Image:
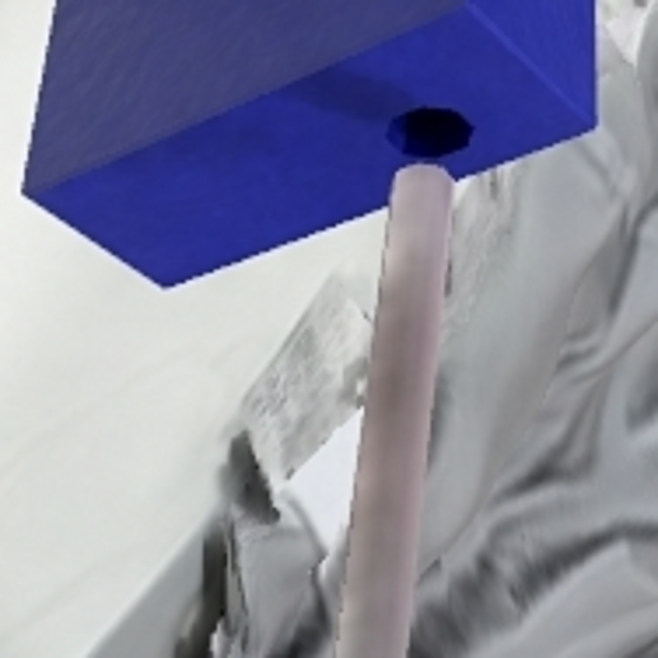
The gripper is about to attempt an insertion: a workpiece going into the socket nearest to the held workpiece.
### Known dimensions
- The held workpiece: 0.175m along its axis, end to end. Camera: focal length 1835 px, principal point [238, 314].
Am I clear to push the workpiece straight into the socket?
No. Tilt the workpiece's rear end 4° to the right and 5° away from the viewer, pivoting on its leading end. Shift the workpiece 2.3 mm away from the viewer. Then guide it straight in.
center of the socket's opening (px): [429, 133]
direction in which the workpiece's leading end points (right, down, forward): [0.16, -0.81, 0.56]
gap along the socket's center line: 6.3 mm
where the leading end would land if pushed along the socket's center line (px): [426, 115]
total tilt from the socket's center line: 6°
